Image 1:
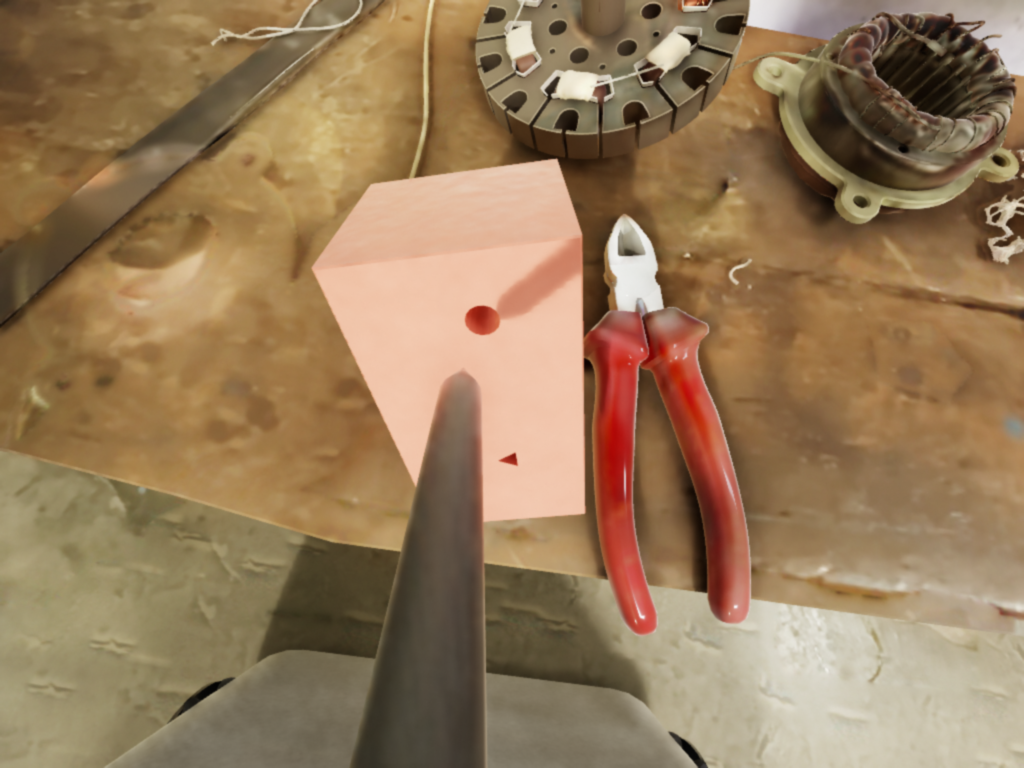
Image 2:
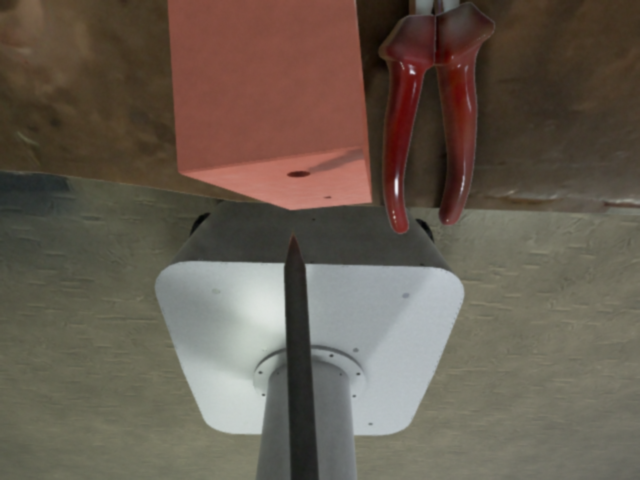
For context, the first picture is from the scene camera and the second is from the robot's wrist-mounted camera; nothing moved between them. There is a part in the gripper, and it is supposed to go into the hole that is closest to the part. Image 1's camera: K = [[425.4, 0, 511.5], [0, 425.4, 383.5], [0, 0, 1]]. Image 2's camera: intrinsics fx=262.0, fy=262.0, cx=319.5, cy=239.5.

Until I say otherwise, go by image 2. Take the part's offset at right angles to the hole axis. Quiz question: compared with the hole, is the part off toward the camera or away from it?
Toward it
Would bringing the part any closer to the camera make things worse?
Yes
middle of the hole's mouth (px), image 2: (298, 174)
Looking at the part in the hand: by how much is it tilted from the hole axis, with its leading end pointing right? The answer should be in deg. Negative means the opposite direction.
0.2
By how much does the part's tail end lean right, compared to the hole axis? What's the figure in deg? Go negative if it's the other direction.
-0.2
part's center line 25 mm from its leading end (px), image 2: (297, 317)
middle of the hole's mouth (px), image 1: (482, 320)
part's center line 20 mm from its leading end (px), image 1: (458, 418)
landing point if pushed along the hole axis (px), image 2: (289, 174)
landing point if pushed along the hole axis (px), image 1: (468, 315)
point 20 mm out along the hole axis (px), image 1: (478, 390)
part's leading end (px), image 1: (463, 367)
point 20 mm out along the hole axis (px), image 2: (303, 242)
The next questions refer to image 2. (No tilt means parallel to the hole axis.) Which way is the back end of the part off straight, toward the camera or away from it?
Toward the camera, by 21.8°.
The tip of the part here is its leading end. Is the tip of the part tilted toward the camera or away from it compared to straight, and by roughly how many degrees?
Away from the camera, 21.8°
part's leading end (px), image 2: (292, 227)
